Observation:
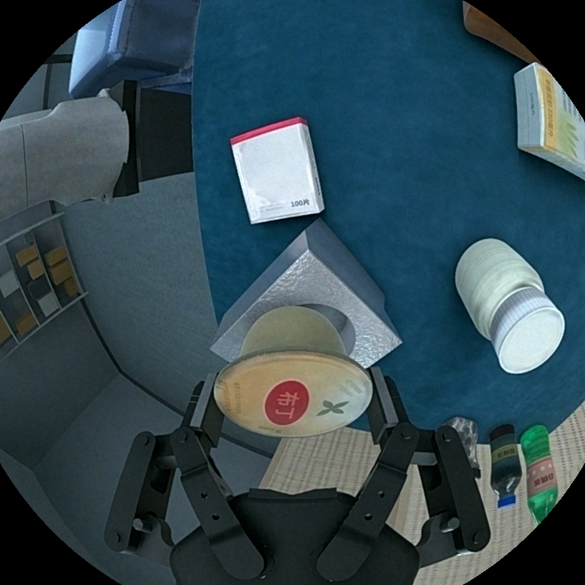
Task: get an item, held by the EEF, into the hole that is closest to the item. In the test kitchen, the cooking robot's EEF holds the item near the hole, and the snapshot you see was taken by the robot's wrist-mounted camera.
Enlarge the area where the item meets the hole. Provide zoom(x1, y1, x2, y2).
zoom(190, 210, 420, 440)
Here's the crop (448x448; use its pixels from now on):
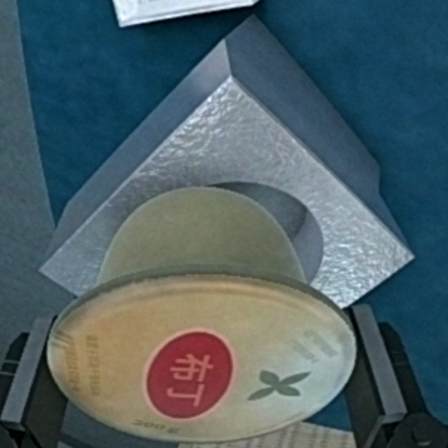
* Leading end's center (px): [200, 252]
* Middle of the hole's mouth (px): [234, 259]
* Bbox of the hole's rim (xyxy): [143, 181, 323, 320]
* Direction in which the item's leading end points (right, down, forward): [-0.01, -0.50, 0.87]
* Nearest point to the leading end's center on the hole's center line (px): [235, 268]
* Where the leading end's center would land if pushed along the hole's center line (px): [200, 243]
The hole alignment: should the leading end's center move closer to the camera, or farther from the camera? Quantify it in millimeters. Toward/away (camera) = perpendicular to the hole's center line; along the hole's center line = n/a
7.9 mm farther
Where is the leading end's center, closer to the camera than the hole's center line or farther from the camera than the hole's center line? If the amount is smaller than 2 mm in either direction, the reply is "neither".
Closer
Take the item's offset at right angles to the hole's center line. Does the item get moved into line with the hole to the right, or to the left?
right
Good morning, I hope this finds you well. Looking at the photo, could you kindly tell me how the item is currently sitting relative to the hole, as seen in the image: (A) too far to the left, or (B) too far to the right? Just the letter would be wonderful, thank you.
A
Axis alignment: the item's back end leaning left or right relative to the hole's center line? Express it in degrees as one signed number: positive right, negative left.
1
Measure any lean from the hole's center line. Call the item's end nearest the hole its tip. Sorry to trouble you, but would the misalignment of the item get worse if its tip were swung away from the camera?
No
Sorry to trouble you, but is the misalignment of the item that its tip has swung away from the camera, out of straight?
No
